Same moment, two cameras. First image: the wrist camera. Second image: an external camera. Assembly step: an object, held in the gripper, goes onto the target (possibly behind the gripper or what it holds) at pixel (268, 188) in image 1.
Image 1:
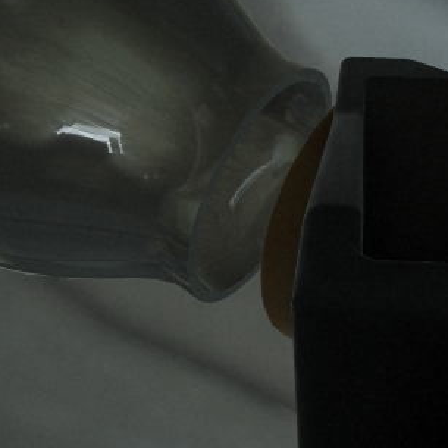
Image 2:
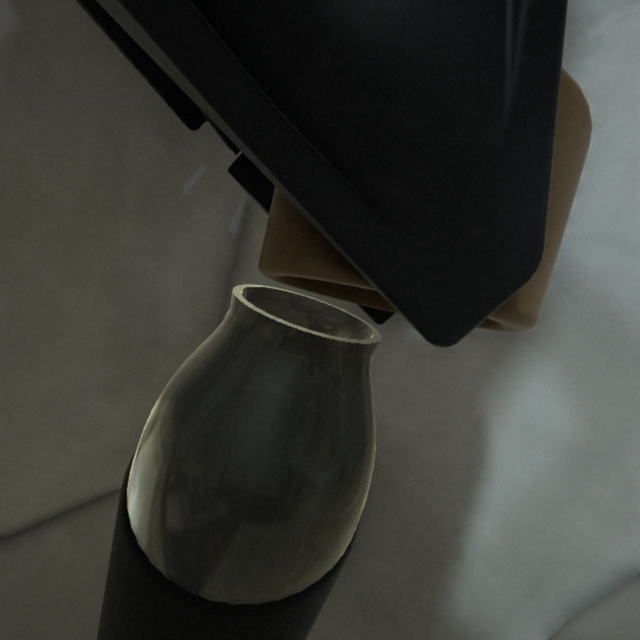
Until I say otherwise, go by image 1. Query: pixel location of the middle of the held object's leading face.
(347, 209)
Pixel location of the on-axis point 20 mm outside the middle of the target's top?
(377, 243)
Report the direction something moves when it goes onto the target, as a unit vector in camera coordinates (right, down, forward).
[-0.87, -0.43, 0.25]
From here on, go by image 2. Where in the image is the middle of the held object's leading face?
(377, 303)
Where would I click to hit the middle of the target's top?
(310, 309)
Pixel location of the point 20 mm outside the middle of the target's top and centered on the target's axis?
(334, 236)
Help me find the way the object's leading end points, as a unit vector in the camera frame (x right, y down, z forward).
[-0.23, 0.97, 0.06]
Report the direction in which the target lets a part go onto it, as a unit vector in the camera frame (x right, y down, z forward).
[-0.32, 0.92, 0.24]
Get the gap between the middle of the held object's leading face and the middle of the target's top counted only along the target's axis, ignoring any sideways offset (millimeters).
8.7
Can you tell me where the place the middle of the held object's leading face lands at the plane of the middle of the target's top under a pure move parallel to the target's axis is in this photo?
(362, 340)
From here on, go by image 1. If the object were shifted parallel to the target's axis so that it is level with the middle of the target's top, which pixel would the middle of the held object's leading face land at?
(307, 188)
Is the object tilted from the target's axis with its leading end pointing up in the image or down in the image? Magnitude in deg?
2.0 degrees down
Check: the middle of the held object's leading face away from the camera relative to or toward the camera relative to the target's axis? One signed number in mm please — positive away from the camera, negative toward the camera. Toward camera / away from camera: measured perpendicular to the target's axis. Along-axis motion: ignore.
18.6
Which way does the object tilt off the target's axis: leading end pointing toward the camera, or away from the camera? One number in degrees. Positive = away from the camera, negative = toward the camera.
12.0
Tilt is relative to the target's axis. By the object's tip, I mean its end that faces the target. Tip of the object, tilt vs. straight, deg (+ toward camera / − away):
-12.0°
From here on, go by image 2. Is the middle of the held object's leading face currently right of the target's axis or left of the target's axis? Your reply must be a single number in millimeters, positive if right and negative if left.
14.7
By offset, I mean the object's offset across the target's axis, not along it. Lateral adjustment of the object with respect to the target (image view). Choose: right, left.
Left
